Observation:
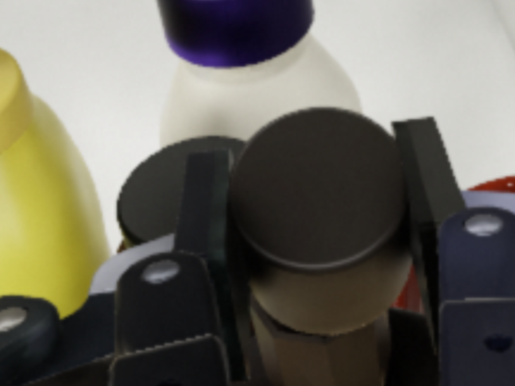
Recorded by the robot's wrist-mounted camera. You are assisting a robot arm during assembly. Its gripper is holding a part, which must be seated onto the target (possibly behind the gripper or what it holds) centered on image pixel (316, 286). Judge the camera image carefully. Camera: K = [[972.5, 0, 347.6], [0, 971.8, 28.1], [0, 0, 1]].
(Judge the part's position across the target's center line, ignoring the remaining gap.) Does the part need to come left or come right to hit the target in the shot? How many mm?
Left, 3.4 mm

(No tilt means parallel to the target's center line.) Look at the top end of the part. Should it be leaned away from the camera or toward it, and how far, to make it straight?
Away from the camera, 16.0 degrees

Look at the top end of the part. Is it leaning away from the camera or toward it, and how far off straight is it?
Toward the camera, 16.0 degrees
